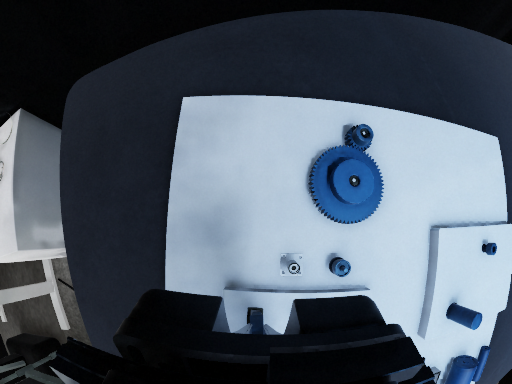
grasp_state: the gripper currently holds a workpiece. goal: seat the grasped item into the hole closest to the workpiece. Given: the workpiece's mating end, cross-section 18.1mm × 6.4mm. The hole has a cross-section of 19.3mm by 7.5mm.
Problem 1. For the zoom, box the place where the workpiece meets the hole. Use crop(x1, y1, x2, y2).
crop(210, 284, 310, 384)
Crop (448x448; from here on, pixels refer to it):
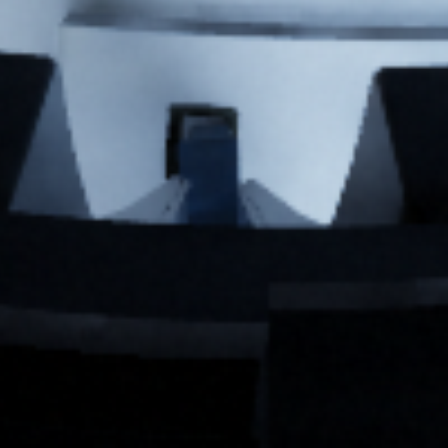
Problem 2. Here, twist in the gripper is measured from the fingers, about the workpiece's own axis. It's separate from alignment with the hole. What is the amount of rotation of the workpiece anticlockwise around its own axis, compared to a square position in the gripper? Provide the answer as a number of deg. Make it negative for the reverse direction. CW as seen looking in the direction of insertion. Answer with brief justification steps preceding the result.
Across its leading end, its midline runs from (195, 172) to (233, 169)
Square in the fingers, that would run from (195, 170) to (233, 171)
So it's rolled about 6° anticlockwise
Answer: 6
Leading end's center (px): (214, 171)
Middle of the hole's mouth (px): (200, 166)
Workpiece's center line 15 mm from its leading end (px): (212, 209)
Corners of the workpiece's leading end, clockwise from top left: (190, 124), (229, 122), (236, 215), (199, 217)
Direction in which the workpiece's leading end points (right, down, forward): [0.02, 0.14, 0.99]
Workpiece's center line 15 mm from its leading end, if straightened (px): (211, 208)
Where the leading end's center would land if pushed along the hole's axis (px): (214, 168)
